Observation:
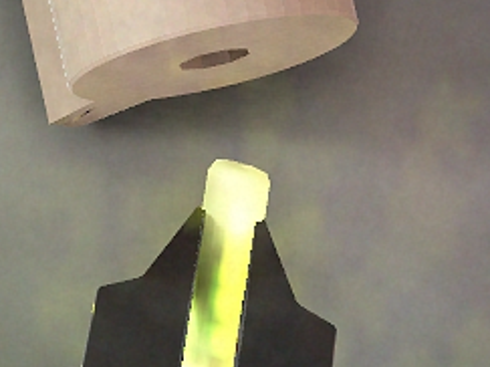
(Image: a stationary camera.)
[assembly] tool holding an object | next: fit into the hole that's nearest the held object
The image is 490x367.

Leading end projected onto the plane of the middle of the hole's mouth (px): [213, 49]
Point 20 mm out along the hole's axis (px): [245, 197]
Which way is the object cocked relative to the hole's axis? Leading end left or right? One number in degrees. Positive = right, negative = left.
+21.3
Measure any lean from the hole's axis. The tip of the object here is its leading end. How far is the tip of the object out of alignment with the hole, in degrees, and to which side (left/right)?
21.3 degrees, right
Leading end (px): [239, 162]
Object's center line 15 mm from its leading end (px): [222, 270]
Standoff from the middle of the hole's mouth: 16 mm
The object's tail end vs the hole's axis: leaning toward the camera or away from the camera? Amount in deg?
Away, 14.0°
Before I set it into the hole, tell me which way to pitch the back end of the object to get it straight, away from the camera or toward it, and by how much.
Toward the camera by 14.0°
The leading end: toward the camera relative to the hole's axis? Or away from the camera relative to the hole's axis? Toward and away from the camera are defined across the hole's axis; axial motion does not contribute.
Toward
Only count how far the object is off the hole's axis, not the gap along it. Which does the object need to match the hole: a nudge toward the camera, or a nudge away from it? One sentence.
It needs a nudge away from the camera.
